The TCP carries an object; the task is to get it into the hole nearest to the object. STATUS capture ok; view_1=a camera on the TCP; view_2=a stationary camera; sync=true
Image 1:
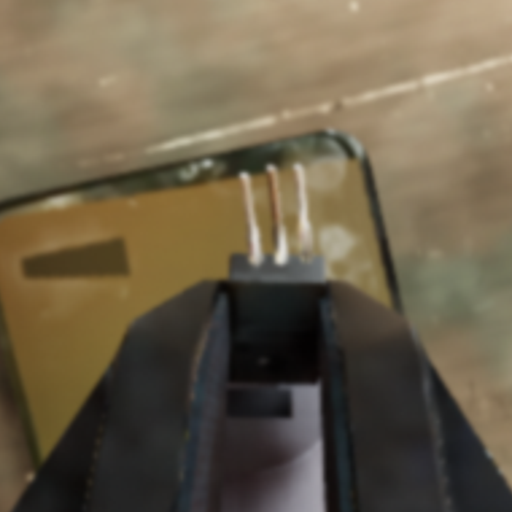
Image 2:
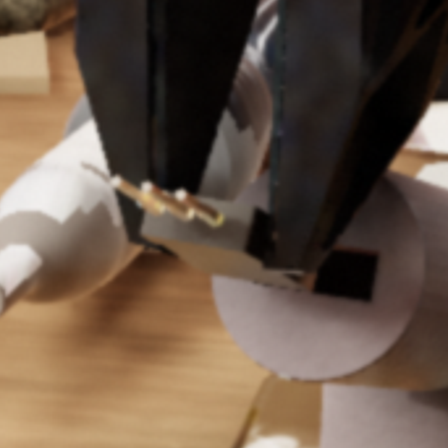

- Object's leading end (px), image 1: (270, 369)
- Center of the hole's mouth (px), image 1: (241, 402)
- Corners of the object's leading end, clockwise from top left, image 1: (223, 354), (318, 356), (319, 385), (221, 383)
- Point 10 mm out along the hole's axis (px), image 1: (241, 338)
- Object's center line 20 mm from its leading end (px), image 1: (271, 248)
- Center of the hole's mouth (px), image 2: (315, 267)
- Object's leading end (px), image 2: (263, 261)
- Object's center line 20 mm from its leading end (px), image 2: (192, 214)
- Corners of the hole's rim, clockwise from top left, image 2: (261, 234), (379, 251), (370, 302), (253, 283)
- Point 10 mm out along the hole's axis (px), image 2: (279, 260)
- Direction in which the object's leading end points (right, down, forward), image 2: [0.41, 0.10, 0.90]
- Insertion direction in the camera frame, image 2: [0.45, -0.04, 0.89]
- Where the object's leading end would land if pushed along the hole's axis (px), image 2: (282, 265)
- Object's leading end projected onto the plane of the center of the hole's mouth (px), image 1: (270, 401)
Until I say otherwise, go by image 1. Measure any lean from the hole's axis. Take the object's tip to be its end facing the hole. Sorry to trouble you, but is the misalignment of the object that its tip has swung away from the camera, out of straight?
Yes
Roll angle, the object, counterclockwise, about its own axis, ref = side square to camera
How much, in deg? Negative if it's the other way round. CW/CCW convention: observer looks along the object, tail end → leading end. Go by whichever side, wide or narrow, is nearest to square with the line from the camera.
-1
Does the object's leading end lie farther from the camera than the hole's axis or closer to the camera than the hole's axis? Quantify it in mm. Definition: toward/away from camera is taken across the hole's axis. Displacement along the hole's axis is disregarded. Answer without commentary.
0.2 mm farther
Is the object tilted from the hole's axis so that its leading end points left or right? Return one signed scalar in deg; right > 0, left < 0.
1
